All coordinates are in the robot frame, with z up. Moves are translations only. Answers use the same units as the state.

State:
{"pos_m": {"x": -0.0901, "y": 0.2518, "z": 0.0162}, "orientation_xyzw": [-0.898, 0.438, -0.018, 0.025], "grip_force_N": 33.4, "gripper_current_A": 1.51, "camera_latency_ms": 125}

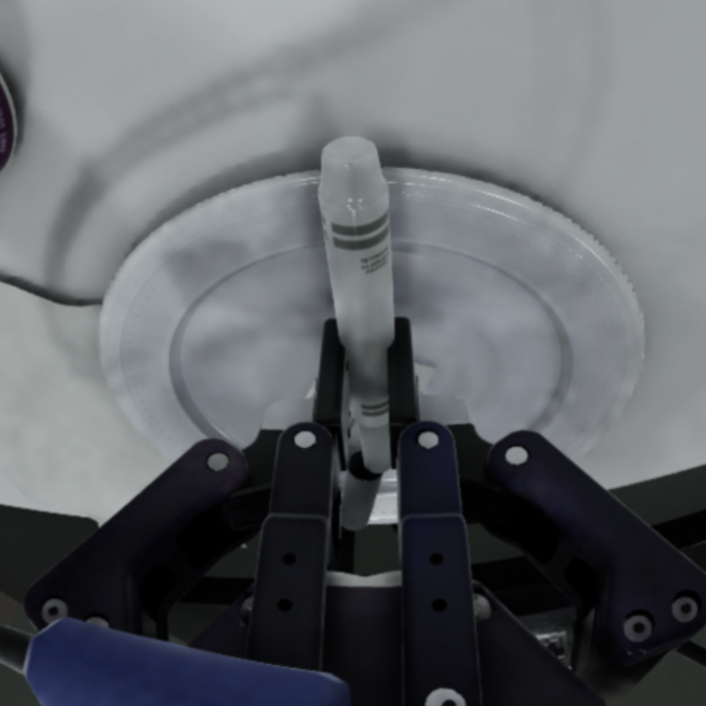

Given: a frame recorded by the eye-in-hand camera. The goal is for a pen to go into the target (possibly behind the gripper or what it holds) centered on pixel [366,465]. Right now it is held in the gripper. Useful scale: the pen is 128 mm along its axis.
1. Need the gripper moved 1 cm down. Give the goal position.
{"x": -0.0901, "y": 0.2518, "z": 0.0062}

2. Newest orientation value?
[-0.898, 0.438, -0.018, 0.025]
